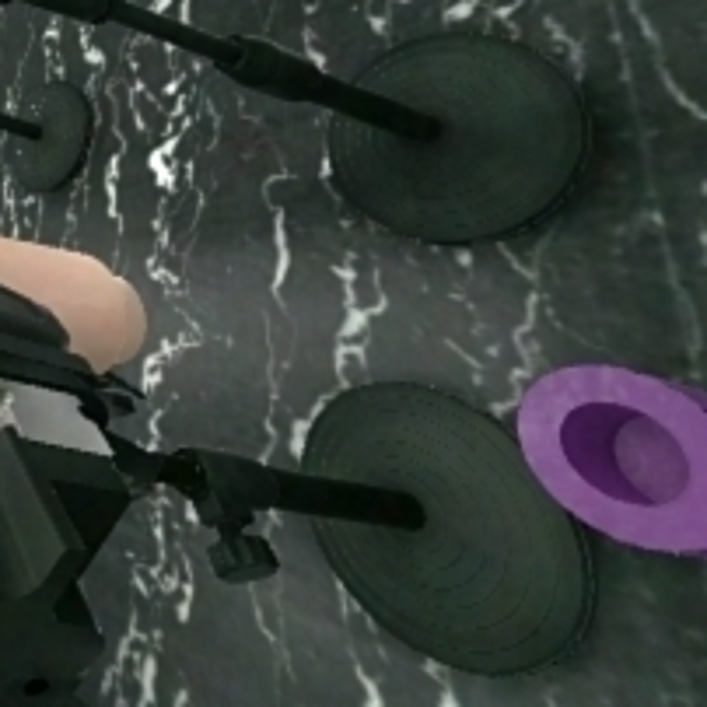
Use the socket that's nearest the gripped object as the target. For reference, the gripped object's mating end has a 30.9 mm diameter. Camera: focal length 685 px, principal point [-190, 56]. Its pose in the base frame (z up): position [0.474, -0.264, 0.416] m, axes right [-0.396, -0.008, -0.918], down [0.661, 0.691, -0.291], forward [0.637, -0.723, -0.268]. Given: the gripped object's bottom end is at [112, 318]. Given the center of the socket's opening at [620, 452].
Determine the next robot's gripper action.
Swing the gripped object's rear end 4° toward the top of the picture and 6° away from the viewer, pivoting on its leading end. Shift the gripped object 4.6 mm toward the bottom of the picture. Then slide it straight in.
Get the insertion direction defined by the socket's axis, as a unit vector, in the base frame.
[0.00, 0.00, -1.00]
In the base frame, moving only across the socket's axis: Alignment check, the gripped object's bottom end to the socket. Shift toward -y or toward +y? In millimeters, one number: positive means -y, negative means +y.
-4.0
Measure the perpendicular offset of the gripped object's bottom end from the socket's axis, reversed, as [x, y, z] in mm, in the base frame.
[2.4, 4.0, 0.0]
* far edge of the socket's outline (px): [559, 437]
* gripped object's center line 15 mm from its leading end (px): [70, 312]
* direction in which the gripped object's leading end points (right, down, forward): [0.89, 0.24, 0.38]
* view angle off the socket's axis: 23°
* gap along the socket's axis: 221.8 mm
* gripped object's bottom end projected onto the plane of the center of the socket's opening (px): [618, 437]
